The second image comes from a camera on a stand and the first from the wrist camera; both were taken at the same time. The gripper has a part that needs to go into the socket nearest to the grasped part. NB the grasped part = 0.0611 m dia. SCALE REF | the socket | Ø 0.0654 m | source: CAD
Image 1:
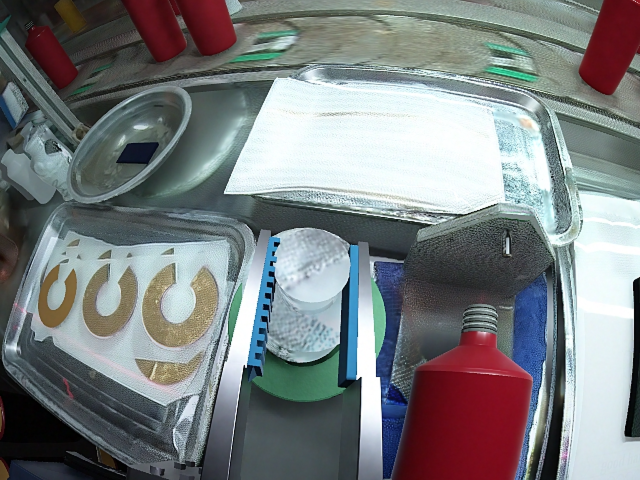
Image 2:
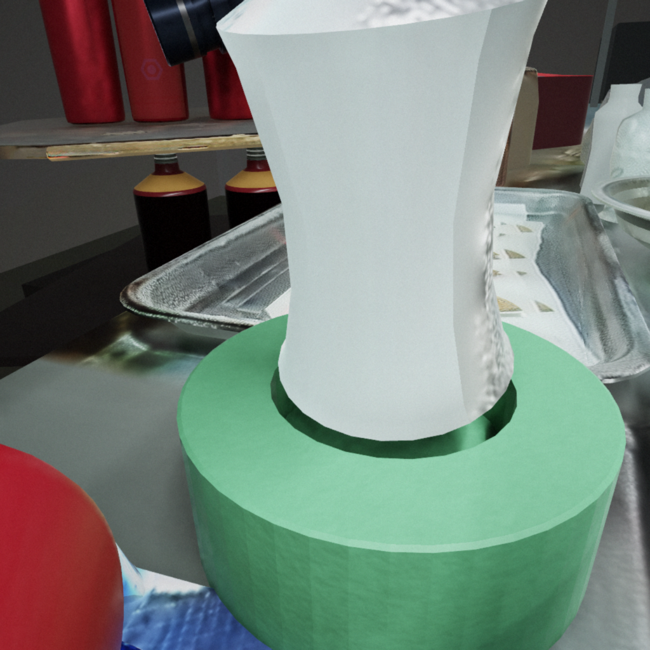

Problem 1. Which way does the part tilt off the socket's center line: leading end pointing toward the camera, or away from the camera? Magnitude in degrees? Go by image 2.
13° away
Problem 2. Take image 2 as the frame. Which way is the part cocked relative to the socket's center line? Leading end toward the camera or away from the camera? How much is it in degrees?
13° away
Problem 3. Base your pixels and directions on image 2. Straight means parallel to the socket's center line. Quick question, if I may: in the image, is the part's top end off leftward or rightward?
It is off 4° leftward.
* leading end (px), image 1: (300, 316)
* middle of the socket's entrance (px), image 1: (303, 320)
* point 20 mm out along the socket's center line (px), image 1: (297, 313)
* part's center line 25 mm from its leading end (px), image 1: (302, 310)
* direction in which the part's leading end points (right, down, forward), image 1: [-0.09, 0.39, 0.91]
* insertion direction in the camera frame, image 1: [0.14, 0.44, 0.89]
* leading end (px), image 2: (392, 349)
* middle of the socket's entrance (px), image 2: (390, 379)
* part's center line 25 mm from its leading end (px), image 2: (388, 269)
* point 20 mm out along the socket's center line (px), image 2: (393, 313)
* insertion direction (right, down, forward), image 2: [0.02, 0.91, 0.42]
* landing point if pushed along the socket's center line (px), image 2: (391, 379)
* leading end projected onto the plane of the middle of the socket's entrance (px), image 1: (303, 319)
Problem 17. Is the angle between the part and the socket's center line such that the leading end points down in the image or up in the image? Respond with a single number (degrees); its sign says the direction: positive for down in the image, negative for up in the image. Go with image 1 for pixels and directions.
-3
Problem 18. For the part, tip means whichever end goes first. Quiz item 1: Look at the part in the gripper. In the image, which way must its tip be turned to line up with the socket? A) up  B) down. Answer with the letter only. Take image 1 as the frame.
B
